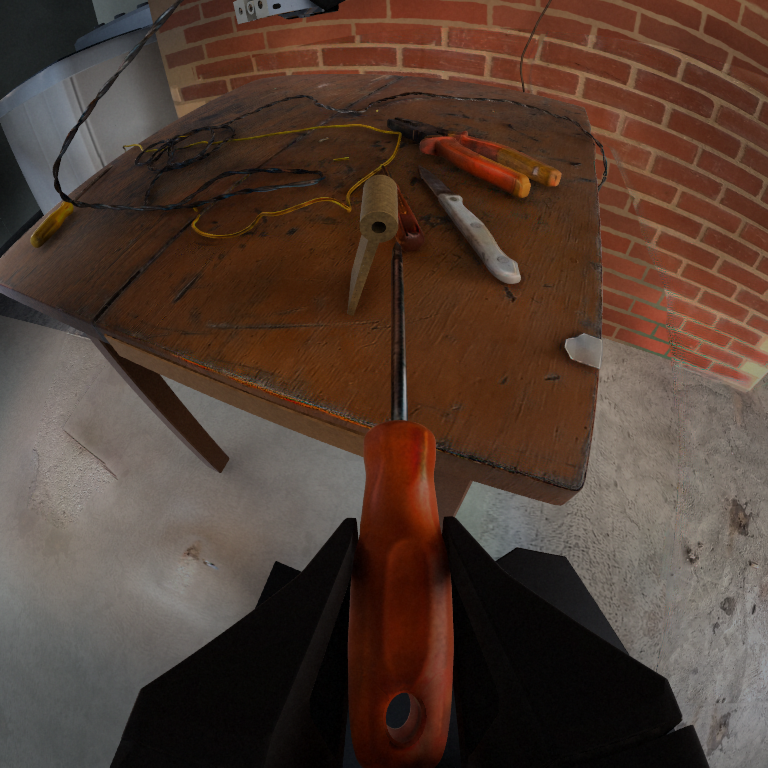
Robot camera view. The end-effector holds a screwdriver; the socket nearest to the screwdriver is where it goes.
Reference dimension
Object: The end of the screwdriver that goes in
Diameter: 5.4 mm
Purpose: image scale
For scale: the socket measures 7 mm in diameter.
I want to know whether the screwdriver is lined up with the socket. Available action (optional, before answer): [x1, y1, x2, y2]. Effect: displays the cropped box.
[340, 200, 440, 300]
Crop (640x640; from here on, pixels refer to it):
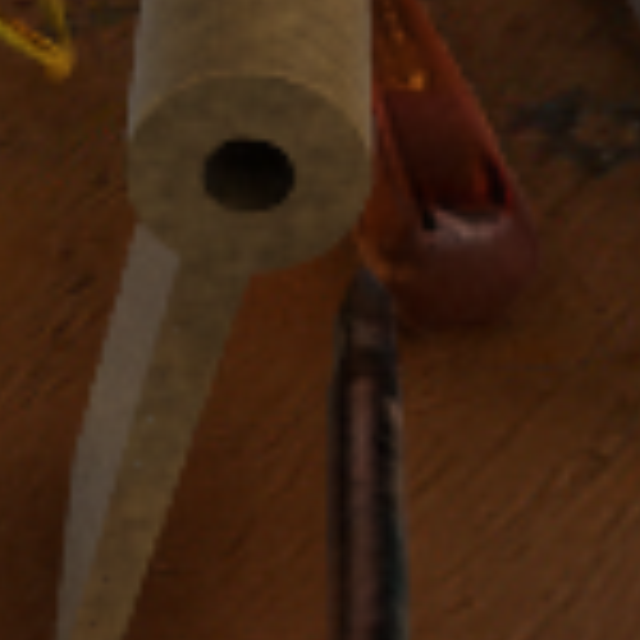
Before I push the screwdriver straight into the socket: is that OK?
No. Tilt the screwdriver's back end 3.9° away from the camera, pivoting on its leading end. Shift the screwdriver 8.7 mm left and 6.4 mm toward the camera. Then slide it straight in.
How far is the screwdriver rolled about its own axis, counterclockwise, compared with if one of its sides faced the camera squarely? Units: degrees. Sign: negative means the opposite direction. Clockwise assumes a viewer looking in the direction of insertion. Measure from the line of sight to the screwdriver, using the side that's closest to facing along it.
-23.1
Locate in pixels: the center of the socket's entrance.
(248, 175)
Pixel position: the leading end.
(362, 272)
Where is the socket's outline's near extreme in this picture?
(247, 137)
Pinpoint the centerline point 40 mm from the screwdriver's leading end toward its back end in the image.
(370, 599)
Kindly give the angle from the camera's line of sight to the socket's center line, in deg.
33.5°
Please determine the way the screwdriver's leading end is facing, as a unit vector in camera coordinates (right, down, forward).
[0.01, -0.79, 0.61]
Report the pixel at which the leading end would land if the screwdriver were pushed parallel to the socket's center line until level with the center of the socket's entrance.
(361, 244)
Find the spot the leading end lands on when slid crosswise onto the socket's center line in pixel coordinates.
(247, 203)
